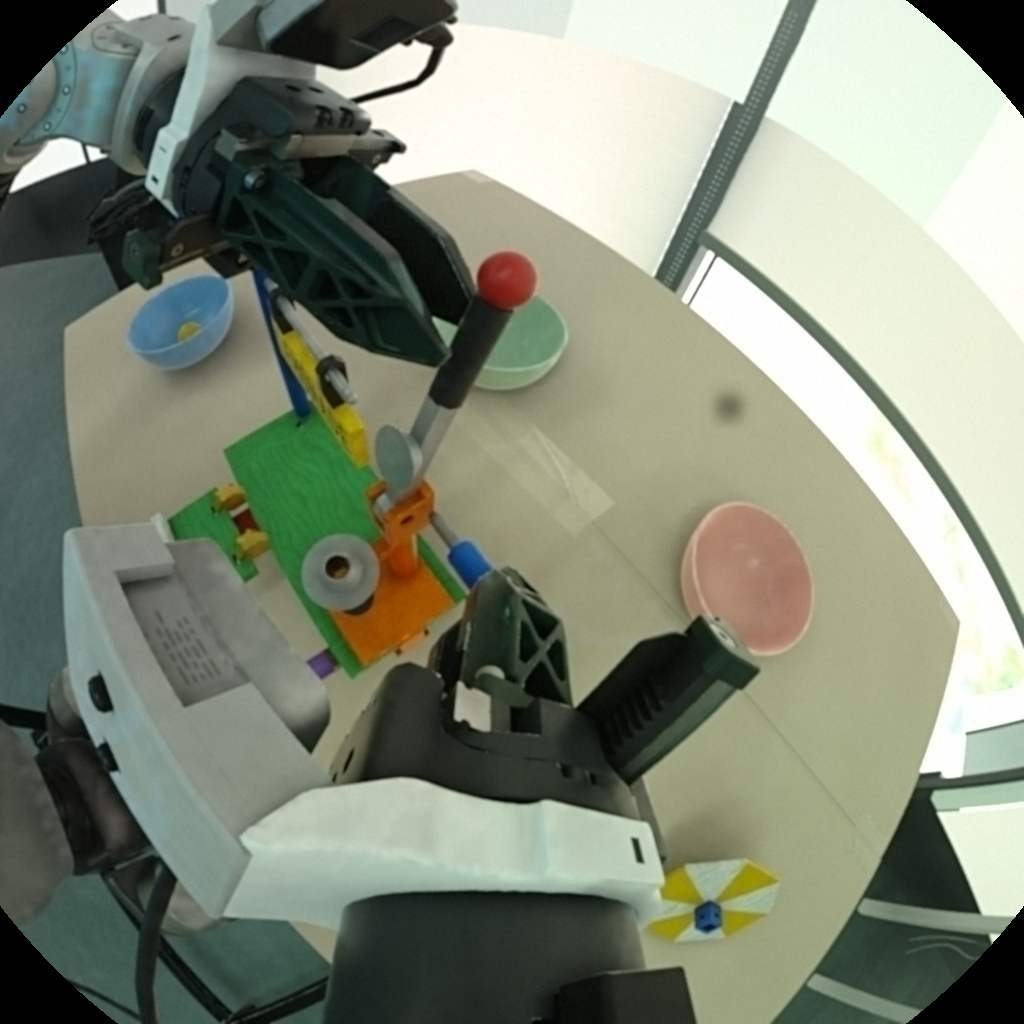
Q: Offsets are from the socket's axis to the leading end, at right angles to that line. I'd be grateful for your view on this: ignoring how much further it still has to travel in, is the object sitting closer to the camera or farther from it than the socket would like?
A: farther

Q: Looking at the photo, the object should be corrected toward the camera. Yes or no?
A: Yes

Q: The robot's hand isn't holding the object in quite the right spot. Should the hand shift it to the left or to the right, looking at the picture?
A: It should shift it to the left.

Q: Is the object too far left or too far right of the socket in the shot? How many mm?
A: Right, 10.0 mm

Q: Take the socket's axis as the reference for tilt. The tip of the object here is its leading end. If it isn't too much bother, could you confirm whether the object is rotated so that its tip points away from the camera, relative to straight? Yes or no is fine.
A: Yes
